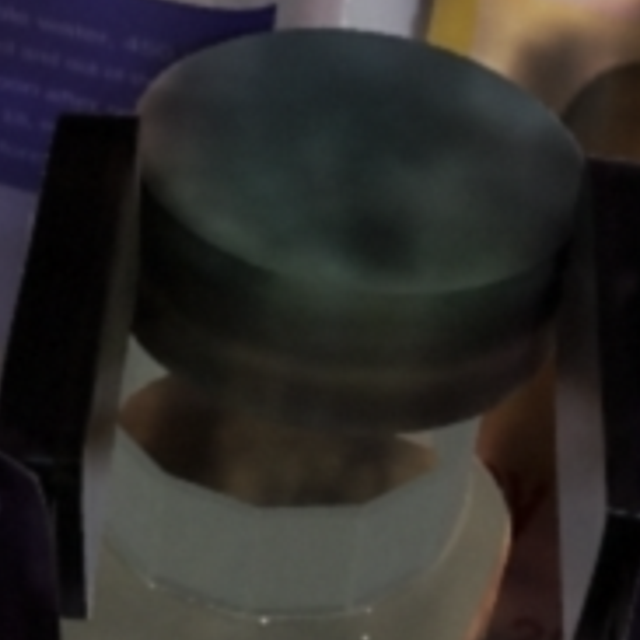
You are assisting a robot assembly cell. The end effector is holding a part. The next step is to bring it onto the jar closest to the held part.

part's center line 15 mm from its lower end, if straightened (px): (354, 149)
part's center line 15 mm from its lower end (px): (358, 149)
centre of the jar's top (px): (283, 376)
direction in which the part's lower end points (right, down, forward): [-0.13, 0.88, 0.45]
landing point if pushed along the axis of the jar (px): (324, 360)

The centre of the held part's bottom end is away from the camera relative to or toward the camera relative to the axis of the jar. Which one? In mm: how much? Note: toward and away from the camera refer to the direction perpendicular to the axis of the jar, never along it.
away, 3 mm
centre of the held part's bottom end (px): (336, 278)
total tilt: 1 degree
